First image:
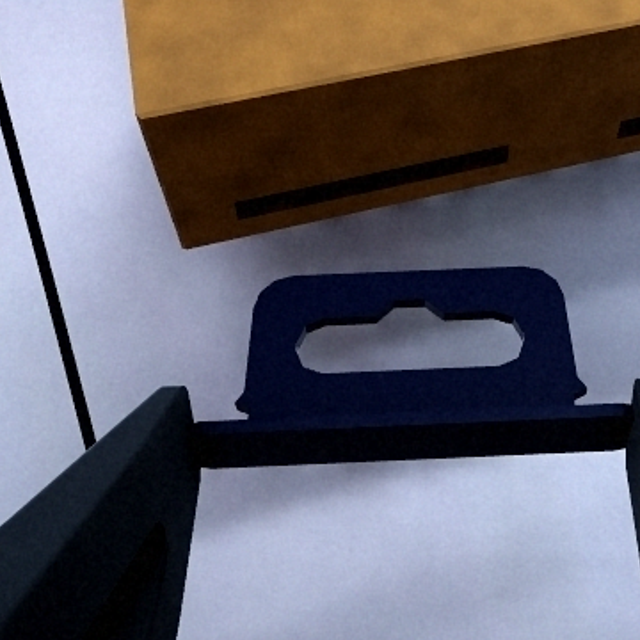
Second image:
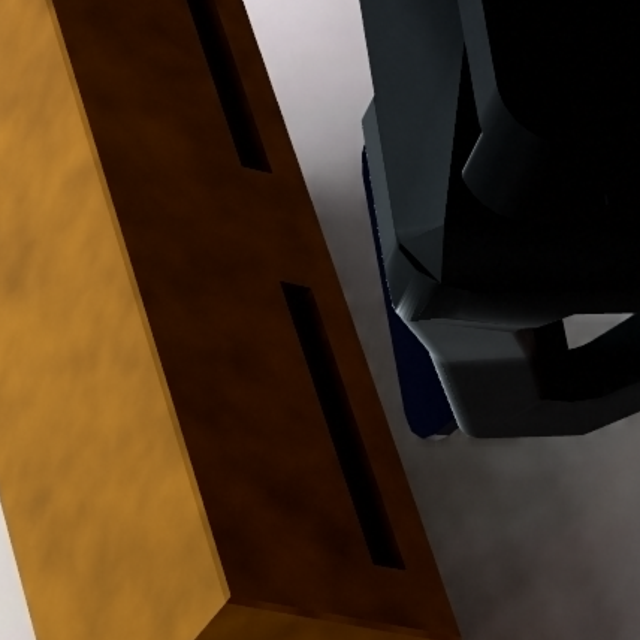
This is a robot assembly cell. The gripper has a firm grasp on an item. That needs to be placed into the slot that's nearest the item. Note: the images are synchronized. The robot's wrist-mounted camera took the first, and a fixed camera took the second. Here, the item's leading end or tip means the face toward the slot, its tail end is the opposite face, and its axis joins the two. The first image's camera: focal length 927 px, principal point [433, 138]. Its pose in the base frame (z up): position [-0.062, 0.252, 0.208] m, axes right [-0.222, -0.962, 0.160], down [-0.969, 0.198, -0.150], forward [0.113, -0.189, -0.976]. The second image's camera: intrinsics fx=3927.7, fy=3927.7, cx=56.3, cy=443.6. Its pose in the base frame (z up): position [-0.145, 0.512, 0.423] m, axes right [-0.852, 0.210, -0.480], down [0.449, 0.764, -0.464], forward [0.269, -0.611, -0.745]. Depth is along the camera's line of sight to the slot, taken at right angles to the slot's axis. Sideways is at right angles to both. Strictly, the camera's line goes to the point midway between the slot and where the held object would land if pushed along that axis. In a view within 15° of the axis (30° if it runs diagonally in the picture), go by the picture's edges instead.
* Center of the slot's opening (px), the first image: [375, 181]
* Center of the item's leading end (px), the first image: [408, 274]
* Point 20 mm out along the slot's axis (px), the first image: [408, 290]
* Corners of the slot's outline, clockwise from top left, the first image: [233, 202], [509, 144], [506, 162], [237, 220]
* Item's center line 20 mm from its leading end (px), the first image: [412, 410]
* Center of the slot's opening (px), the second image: [341, 422]
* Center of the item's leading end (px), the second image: [389, 293]
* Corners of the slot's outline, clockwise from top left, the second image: [279, 281], [311, 288], [406, 570], [373, 564]
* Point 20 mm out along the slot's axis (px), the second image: [433, 312]
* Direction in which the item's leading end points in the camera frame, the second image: [-0.44, 0.44, 0.78]
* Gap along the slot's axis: 21.8 mm
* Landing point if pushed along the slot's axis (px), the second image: [289, 414]
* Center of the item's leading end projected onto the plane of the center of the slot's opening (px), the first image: [371, 152]
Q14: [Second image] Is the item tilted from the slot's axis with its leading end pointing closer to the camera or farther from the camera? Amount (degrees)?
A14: Farther, 13.5 degrees
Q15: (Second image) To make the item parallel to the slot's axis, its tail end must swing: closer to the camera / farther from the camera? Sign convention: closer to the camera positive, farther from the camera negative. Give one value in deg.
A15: -13.5
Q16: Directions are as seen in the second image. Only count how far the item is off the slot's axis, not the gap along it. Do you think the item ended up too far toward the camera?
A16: Yes
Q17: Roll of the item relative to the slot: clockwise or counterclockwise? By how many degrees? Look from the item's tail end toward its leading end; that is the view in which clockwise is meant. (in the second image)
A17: Counterclockwise, 1.3 degrees
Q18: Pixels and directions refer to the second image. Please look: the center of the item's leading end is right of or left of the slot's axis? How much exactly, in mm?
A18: Left, 5.2 mm
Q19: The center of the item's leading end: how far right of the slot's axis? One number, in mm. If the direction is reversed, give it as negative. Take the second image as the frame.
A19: -5.2
